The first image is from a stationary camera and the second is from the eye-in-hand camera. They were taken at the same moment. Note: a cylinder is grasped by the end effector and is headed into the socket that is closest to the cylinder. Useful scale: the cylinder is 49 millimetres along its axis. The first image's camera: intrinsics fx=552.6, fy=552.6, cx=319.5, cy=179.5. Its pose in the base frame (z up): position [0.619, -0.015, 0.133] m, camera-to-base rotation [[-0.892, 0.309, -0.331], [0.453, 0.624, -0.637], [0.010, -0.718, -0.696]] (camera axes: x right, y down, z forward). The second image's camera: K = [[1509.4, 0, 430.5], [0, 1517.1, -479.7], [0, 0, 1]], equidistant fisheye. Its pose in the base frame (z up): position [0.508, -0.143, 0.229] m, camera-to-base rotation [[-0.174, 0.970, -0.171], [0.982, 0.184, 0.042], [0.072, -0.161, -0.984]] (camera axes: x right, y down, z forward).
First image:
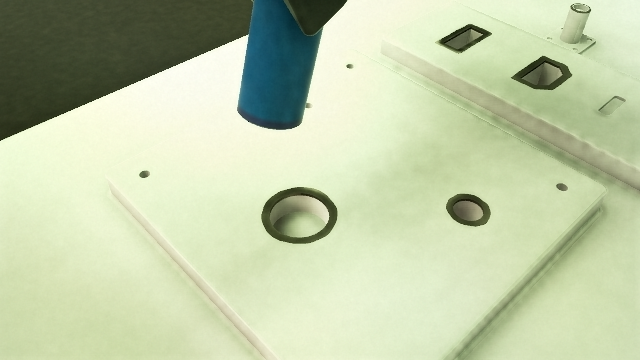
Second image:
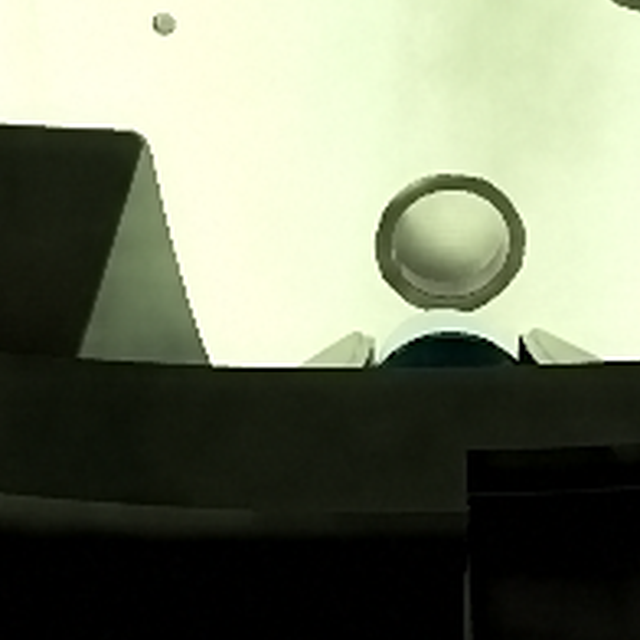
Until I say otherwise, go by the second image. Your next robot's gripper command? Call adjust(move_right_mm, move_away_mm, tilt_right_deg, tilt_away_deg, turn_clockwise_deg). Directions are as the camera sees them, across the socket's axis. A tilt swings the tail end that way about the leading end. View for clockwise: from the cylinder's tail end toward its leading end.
adjust(5.1, -4.3, 0, 18, 0)
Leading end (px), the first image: (269, 115)
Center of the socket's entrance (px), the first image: (299, 214)
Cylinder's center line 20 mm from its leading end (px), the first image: (285, 35)
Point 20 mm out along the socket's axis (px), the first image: (298, 163)
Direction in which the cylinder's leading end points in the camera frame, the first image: [-0.22, 0.84, 0.49]
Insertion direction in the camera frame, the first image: [-0.01, 0.72, 0.70]
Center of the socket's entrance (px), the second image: (451, 245)
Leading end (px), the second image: (442, 371)
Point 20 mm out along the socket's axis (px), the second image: (463, 290)
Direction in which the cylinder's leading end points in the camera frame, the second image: [-0.01, 0.46, 0.89]
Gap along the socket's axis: 35.5 mm
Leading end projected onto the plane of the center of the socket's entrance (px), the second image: (423, 279)
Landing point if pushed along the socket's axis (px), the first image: (276, 214)
